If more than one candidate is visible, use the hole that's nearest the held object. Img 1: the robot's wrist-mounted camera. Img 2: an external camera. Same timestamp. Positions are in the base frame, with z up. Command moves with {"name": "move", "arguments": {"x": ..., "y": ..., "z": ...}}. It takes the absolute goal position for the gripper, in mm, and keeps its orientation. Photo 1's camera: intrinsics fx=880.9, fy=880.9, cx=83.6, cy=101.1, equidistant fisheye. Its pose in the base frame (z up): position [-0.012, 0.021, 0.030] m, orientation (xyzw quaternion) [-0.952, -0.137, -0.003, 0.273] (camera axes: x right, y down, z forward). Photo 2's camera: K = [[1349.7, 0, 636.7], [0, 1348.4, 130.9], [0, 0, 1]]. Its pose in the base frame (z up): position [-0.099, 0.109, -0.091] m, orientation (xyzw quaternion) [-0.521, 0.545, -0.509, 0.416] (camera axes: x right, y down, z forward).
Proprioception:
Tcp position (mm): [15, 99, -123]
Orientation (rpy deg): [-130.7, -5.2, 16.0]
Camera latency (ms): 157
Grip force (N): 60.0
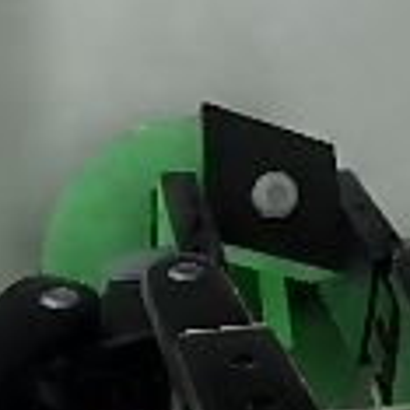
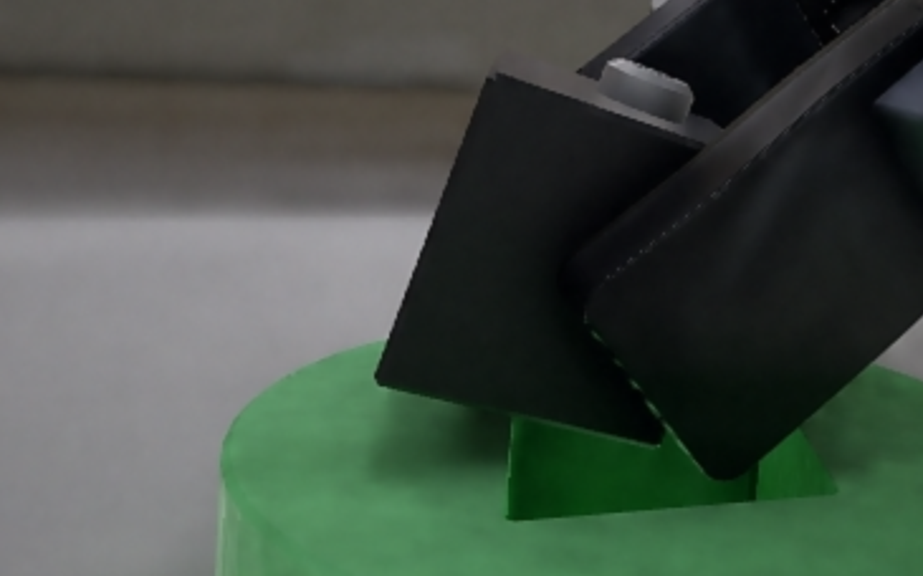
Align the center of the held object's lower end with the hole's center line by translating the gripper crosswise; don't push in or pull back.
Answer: {"name": "move", "arguments": {"x": 12, "y": 87, "z": -123}}
